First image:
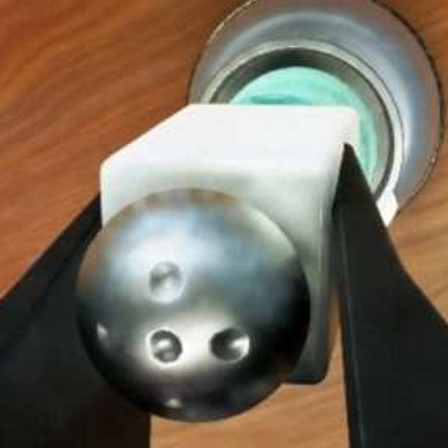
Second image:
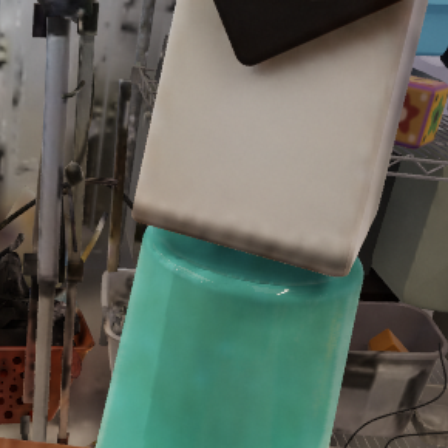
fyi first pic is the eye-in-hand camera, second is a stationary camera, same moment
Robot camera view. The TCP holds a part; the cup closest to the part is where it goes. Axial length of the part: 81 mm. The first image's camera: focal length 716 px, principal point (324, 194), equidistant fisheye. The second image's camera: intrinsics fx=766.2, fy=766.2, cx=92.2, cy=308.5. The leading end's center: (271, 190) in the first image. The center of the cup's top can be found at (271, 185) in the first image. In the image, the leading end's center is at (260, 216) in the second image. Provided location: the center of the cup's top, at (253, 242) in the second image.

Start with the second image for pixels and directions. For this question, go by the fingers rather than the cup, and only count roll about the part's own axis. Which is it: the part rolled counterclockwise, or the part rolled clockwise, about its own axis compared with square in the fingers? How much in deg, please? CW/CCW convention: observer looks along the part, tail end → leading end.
Clockwise, 8°
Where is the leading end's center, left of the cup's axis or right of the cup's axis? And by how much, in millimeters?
Right, 0.2 mm
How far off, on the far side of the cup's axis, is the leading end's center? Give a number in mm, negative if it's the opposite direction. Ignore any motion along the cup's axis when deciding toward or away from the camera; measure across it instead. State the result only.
0.4
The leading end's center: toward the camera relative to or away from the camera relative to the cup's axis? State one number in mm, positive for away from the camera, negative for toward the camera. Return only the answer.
0.4
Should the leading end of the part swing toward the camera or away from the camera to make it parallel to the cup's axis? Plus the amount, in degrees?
Toward, 1°
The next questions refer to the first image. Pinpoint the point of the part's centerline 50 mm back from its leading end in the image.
(224, 258)
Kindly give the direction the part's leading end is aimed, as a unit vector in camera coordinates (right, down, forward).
[0.05, -0.19, 0.98]
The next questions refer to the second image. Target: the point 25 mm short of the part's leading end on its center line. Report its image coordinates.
(293, 68)
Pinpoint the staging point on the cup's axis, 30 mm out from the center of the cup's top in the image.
(291, 65)
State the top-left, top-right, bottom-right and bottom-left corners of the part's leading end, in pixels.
(126, 221), (197, 168), (377, 212), (345, 282)
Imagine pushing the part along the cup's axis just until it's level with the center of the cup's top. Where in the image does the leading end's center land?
(254, 242)
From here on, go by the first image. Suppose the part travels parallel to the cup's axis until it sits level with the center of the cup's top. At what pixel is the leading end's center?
(273, 186)
